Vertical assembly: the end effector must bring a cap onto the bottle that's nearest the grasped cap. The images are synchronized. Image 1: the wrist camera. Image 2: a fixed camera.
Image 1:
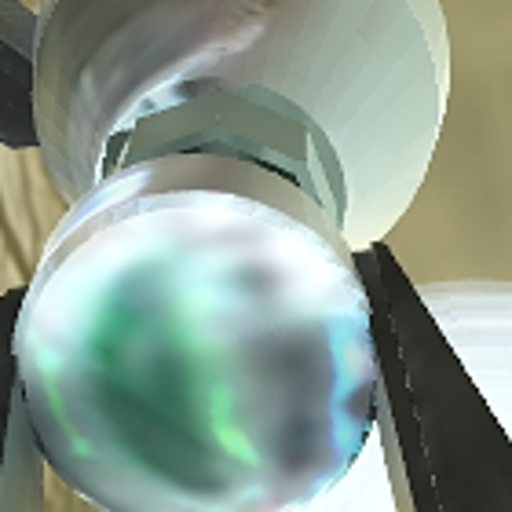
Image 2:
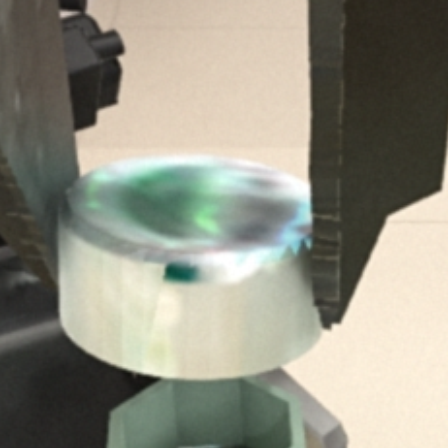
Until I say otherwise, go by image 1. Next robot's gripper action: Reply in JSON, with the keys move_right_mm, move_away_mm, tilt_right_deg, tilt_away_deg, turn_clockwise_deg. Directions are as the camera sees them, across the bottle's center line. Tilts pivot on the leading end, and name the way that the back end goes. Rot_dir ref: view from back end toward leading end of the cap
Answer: {"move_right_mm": 0.6, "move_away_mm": 0.4, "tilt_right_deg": -2, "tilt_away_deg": 8, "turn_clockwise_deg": 0}
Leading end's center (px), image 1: (198, 314)
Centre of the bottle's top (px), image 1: (212, 243)
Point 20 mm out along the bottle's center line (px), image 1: (201, 340)
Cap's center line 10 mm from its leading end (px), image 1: (198, 356)
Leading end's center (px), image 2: (194, 316)
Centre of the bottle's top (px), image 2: (206, 428)
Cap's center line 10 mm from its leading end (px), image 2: (197, 237)
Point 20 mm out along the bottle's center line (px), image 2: (194, 290)
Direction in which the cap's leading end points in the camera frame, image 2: [-0.10, 0.89, 0.45]
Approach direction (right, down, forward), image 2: [-0.01, 0.83, 0.55]
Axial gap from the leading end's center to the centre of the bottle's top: 16 mm
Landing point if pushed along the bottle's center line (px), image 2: (203, 425)
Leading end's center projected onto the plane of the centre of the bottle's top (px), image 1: (207, 238)
